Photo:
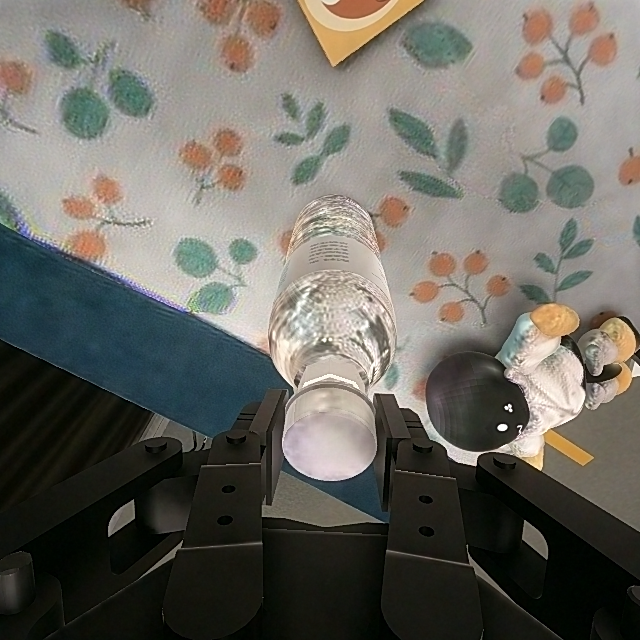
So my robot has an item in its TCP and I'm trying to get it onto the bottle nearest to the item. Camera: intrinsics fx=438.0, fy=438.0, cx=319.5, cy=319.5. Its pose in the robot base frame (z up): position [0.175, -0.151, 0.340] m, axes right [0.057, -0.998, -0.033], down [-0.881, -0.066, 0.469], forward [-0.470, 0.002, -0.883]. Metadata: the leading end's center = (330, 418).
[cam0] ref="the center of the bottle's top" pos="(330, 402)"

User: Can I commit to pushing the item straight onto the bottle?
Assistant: No. Move the item 3.8 mm away from the camera. Then push it straight on.
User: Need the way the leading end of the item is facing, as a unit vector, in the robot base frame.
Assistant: [0.01, -0.01, -1.00]
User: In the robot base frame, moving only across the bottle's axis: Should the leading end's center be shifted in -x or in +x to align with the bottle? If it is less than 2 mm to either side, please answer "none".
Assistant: -x
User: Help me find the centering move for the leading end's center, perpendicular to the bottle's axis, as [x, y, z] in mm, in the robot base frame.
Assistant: [-3.8, -0.4, 0.0]
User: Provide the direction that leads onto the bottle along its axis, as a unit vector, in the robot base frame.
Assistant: [0.00, 0.00, -1.00]
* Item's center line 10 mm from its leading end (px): (329, 439)
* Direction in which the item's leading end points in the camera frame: [0.04, -0.47, 0.88]
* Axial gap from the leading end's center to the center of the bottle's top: 13.3 mm
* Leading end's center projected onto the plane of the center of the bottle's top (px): (330, 394)
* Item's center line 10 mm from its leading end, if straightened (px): (329, 439)
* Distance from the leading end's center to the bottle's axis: 3.8 mm
